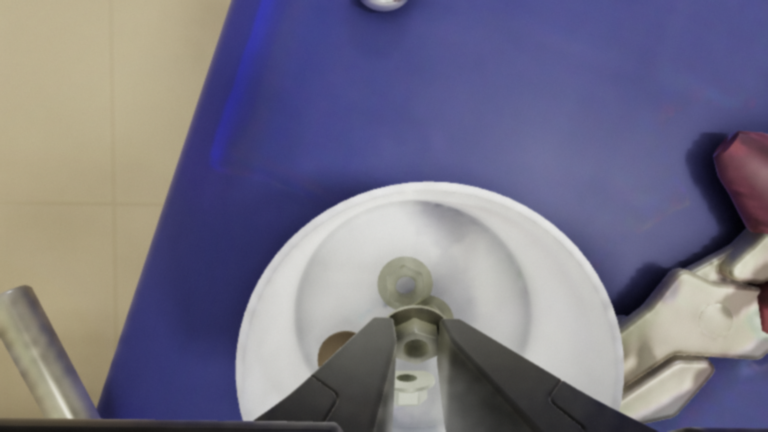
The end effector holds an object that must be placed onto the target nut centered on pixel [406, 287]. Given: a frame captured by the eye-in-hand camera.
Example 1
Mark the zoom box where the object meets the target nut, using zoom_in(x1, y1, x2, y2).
zoom_in(340, 250, 490, 400)
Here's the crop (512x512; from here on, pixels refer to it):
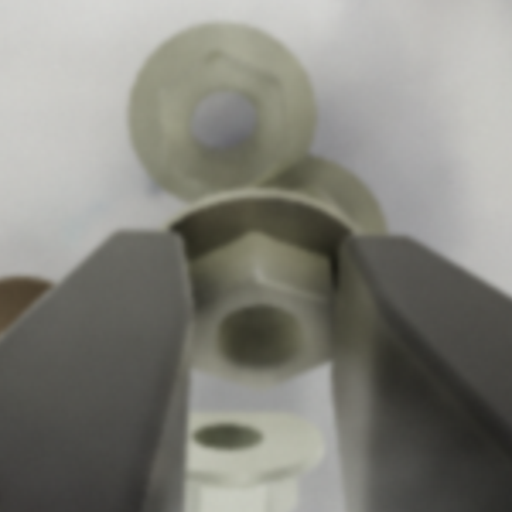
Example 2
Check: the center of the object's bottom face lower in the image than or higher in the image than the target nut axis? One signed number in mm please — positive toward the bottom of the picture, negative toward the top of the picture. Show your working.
Leading end at (254, 269), target nut at (226, 127)
Gap along the axis ≈ 18.6 mm
Pushed straight on, it lands at (233, 199)
Its miss has a component of 72.0 px toward the bottom of the picture
Scale that way ≈ 13.87 px/mm
Offset = 72.0 / 13.87 = 5.2 mm
So: 5.2
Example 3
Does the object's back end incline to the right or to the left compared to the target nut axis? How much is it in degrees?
0°
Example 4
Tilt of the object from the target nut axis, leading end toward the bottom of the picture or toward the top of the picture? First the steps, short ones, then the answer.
Leading end at (254, 269)
10 mm back along its center line: (264, 401)
If it were straight, that would be at (268, 318)
The difference has a component of 91.6 px toward the bottom of the picture
At about 17.53 px/mm, that's 91.6 / 17.53 = 5.2 mm
Its back end leans asin(5.2 / 10) = 31° that way, so its leading end points toward the top of the picture
So: up
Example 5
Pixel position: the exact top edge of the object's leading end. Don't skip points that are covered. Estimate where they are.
(259, 186)
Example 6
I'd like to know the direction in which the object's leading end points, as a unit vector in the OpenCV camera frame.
[-0.01, -0.57, 0.82]
